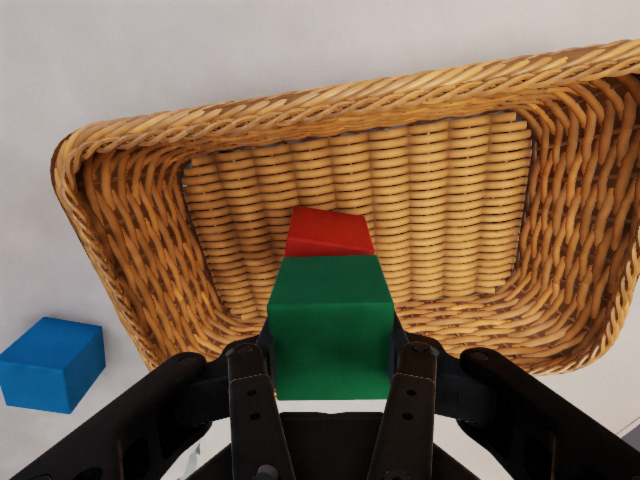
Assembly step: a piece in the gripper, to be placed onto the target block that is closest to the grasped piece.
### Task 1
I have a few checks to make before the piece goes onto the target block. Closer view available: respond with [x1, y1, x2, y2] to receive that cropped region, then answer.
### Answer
[200, 210, 420, 430]
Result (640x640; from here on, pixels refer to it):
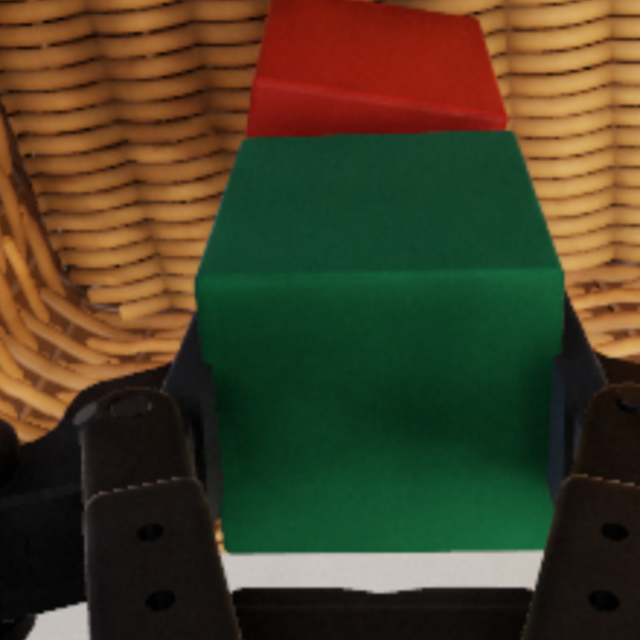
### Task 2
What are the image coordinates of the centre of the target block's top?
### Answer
[361, 206]
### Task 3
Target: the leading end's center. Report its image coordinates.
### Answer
[381, 248]
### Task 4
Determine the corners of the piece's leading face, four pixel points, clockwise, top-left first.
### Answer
[240, 135], [515, 127], [511, 353], [260, 358]
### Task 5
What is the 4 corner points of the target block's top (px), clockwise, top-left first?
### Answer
[251, 78], [511, 116], [456, 318], [224, 287]
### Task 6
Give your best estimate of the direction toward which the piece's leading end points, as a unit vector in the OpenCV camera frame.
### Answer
[0.03, -0.34, 0.94]
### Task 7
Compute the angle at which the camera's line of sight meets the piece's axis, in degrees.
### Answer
30
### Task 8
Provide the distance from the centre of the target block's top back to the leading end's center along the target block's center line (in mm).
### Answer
11.0
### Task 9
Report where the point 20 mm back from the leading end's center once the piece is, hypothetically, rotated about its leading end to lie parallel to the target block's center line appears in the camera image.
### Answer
[384, 319]
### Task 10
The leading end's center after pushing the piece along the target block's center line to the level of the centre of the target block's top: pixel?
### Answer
[379, 215]
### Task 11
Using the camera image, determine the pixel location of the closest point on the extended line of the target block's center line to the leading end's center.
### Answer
[361, 239]
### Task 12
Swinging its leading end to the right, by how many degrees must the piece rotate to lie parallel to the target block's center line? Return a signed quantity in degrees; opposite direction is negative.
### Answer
-1
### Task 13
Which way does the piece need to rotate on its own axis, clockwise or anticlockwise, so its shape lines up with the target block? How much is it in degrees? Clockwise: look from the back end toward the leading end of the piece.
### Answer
12° clockwise
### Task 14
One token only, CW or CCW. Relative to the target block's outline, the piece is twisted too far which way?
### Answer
CCW
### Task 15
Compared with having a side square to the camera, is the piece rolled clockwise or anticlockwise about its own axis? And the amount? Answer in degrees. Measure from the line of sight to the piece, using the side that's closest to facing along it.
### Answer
1° anticlockwise
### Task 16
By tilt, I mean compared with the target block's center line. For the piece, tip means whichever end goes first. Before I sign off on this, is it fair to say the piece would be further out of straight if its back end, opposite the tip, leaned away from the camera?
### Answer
No
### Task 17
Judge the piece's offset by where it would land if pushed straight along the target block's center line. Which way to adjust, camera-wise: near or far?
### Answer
Near.
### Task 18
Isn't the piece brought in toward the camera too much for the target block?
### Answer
No
